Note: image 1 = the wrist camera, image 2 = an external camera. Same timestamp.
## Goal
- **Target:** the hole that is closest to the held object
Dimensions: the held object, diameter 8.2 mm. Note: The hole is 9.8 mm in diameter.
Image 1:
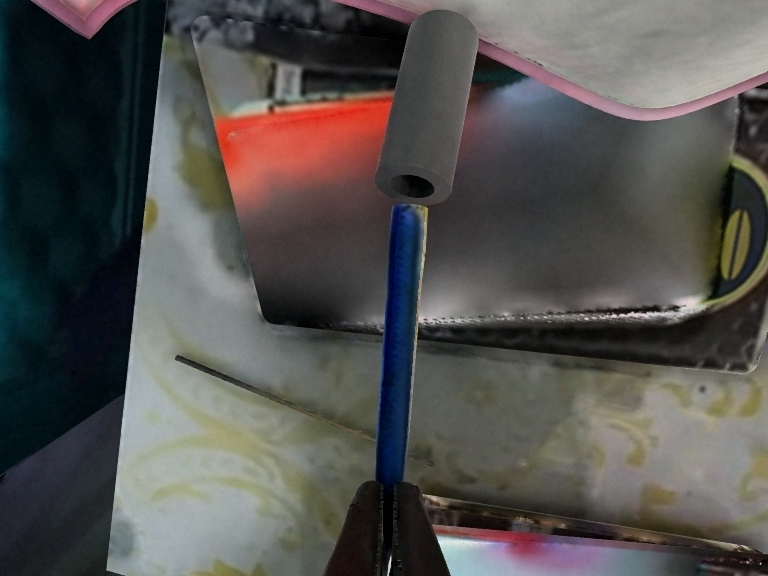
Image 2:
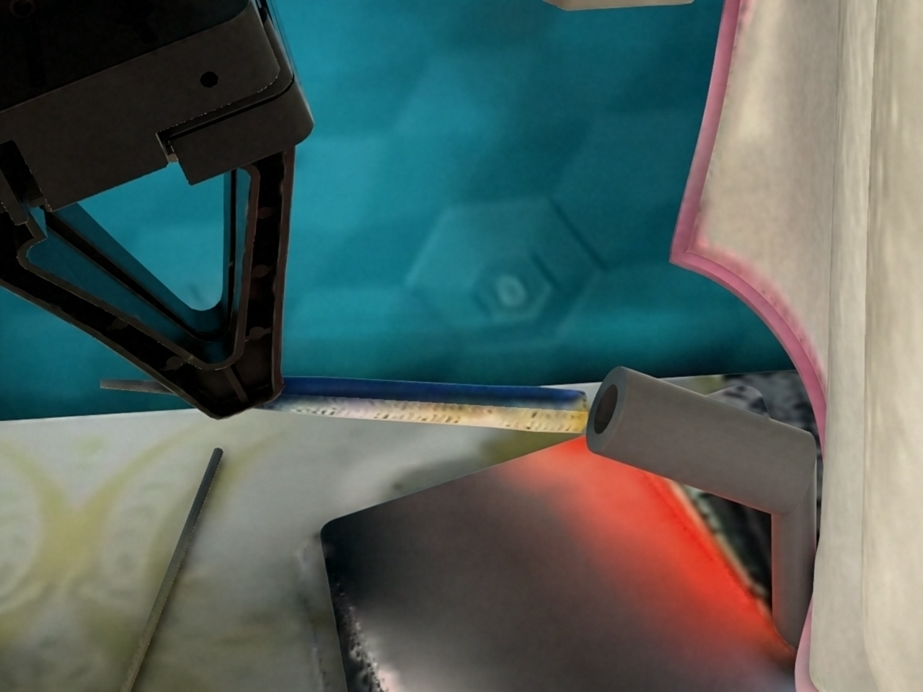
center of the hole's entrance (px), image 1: (412, 186)
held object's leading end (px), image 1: (410, 208)
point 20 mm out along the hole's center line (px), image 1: (394, 272)
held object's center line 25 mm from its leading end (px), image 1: (401, 321)
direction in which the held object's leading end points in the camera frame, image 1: [0.08, -1.00, 0.04]
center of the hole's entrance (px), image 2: (605, 409)
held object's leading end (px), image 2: (581, 411)
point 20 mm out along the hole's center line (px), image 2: (508, 375)
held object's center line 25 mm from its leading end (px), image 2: (451, 403)
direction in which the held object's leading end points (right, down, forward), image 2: [0.97, 0.06, 0.25]
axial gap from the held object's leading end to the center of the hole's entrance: 4.1 mm
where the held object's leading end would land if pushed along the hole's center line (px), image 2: (601, 418)
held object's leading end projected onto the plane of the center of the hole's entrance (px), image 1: (413, 191)
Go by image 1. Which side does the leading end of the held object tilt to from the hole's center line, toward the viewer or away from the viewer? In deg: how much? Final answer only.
13° toward
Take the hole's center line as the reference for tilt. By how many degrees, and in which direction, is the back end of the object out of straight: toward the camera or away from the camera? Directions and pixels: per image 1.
13°, away from the camera
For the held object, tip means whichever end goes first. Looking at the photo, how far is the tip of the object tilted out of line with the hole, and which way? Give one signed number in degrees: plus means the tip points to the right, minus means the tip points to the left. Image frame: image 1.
-7°
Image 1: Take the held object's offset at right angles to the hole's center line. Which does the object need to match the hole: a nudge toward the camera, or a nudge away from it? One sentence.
It needs a nudge toward the camera.
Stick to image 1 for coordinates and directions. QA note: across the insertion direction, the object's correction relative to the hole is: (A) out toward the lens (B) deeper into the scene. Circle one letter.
A
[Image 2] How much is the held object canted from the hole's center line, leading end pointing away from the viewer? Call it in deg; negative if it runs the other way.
-1
